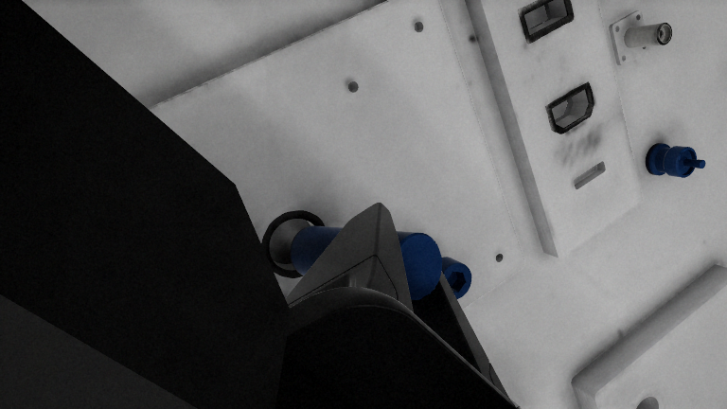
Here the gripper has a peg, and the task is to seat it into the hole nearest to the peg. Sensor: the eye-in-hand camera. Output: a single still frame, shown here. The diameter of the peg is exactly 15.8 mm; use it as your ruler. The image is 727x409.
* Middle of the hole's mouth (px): [295, 245]
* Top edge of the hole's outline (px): [295, 218]
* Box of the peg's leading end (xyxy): [289, 225, 333, 276]
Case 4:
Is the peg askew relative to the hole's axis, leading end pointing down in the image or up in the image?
Down
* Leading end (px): [311, 251]
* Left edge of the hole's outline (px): [269, 248]
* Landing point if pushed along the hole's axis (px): [306, 247]
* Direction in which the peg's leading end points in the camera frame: [-0.59, 0.00, 0.81]
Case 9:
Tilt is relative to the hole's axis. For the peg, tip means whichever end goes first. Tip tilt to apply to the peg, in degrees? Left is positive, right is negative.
-12°
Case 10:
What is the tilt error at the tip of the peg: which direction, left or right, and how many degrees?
Left, 12°
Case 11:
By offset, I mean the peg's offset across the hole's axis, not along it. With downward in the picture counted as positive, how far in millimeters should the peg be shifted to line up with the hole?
-1.2 mm
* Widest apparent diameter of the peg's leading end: 51 px
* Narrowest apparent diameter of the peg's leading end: 44 px
